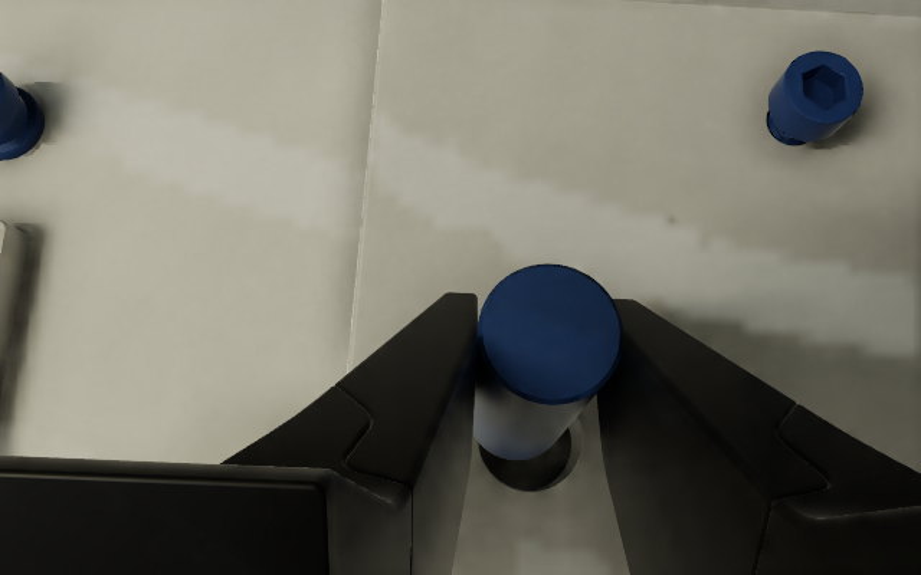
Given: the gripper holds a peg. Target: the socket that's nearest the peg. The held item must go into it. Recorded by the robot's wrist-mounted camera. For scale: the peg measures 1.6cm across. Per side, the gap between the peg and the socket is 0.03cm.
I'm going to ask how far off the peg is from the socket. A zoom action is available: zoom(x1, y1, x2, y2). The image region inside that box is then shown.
zoom(380, 300, 640, 560)
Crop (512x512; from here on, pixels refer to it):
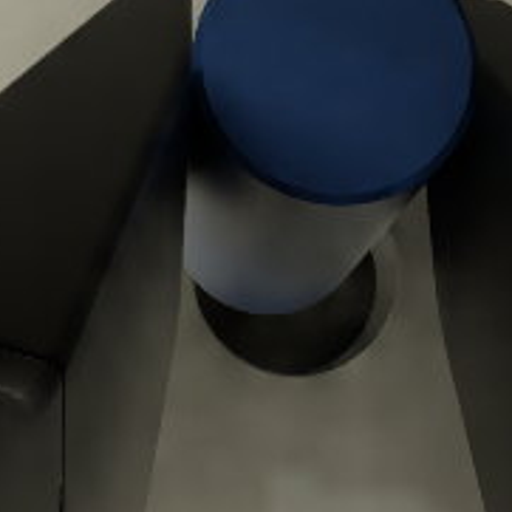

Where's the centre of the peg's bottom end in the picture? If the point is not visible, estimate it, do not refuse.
[267, 217]

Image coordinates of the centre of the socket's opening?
[295, 270]

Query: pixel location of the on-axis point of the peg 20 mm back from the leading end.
[289, 168]

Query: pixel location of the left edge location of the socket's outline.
[193, 270]

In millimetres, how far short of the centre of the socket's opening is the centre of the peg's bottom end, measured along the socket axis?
Hard to tell when looking along the axis: about 0 to 6 mm. A look from the side would settle it.

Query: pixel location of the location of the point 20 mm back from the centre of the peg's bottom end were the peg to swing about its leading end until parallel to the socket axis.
[283, 192]

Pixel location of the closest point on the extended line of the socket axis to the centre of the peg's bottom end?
[296, 269]

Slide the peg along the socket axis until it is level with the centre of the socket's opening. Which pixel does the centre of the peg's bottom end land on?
[266, 218]

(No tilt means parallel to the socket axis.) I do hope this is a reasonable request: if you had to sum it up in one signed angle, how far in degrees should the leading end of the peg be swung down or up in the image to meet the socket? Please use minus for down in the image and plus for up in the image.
+5°

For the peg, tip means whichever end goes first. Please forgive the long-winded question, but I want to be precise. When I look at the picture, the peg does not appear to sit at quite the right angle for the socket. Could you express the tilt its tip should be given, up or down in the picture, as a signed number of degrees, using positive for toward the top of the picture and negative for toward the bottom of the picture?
+5°

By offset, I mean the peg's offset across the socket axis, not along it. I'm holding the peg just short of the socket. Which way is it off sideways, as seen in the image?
Left.

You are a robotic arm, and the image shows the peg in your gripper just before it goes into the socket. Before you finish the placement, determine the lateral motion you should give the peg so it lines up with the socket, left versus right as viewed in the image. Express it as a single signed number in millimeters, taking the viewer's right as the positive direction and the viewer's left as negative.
+2.4 mm

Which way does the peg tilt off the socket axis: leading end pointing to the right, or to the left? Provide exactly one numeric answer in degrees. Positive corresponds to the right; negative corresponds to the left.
-1

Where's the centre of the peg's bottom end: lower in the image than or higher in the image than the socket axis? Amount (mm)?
4.2 mm higher

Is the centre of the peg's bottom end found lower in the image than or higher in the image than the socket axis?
higher
